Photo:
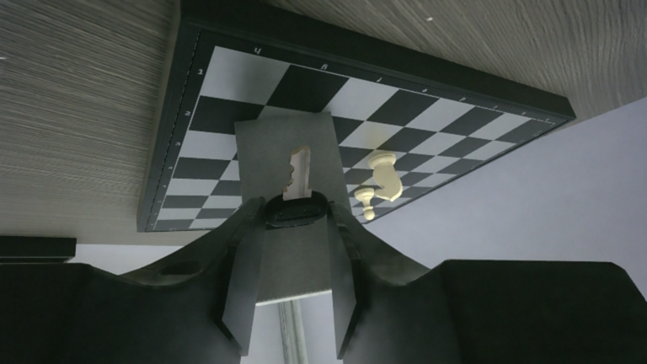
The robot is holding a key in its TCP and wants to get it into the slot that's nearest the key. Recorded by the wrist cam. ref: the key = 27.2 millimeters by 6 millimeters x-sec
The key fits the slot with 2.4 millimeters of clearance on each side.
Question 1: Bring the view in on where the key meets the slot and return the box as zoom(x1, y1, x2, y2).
zoom(220, 140, 390, 310)
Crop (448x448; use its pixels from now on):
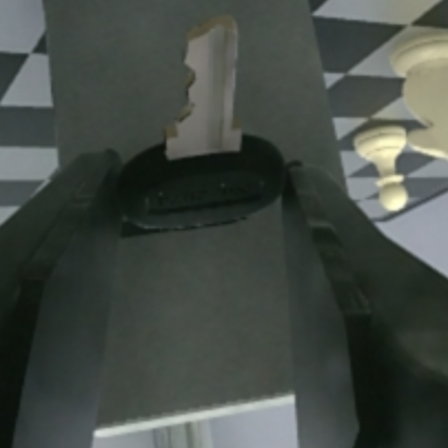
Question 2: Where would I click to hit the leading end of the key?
[201, 213]
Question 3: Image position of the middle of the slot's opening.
[179, 203]
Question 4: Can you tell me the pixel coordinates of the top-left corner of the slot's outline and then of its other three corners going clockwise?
[98, 189], [252, 167], [260, 217], [103, 241]
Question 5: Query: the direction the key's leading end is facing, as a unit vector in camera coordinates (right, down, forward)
[-0.08, 0.43, 0.90]
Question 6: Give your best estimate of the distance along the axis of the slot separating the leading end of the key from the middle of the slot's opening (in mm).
27
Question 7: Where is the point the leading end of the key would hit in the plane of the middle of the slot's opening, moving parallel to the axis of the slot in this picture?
[202, 248]
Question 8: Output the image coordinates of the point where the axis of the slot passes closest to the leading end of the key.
[175, 162]
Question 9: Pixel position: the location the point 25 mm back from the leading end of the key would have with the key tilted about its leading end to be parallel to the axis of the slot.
[201, 169]
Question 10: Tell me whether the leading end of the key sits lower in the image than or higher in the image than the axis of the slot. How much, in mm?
9 mm lower
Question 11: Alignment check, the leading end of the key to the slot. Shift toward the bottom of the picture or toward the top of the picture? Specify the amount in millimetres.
9 mm up
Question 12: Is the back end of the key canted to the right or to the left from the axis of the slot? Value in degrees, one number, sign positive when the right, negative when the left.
0
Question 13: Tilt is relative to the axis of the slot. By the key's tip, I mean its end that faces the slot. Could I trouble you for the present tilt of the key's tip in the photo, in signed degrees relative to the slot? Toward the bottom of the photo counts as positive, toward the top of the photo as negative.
+4°
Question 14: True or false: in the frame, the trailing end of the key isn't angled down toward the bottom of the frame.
True
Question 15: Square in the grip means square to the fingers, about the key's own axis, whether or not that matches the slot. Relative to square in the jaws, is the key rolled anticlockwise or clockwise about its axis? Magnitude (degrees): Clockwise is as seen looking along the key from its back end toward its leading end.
9° anticlockwise
